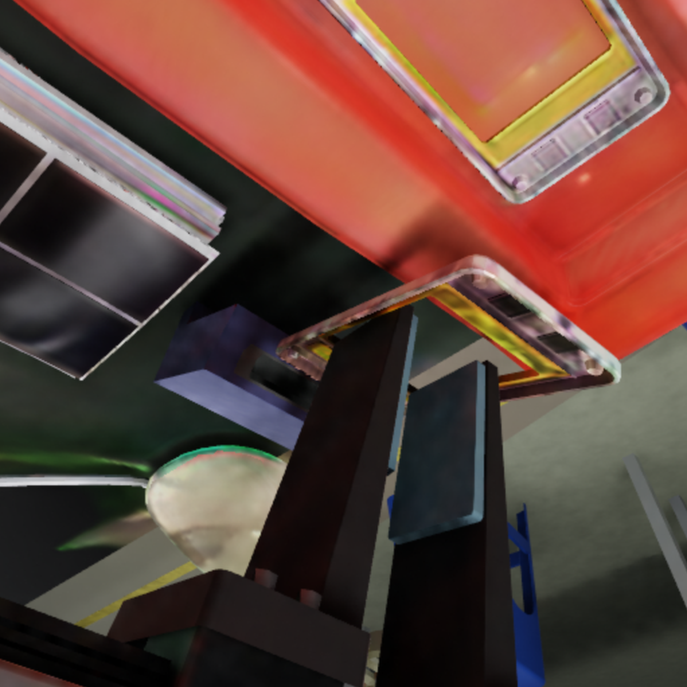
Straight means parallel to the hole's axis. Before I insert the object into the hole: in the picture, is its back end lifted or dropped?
Lifted

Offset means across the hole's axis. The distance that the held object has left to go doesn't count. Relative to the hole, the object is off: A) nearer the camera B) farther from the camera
A

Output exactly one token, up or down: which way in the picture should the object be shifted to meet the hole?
down

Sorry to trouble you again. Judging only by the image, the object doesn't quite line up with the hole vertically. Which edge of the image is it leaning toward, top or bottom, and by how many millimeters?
Top, 5 mm

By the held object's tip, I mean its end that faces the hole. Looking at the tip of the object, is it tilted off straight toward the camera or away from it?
Away

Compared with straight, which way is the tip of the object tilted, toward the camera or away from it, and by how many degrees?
Away from the camera, 5°

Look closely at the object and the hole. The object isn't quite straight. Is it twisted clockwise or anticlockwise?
clockwise
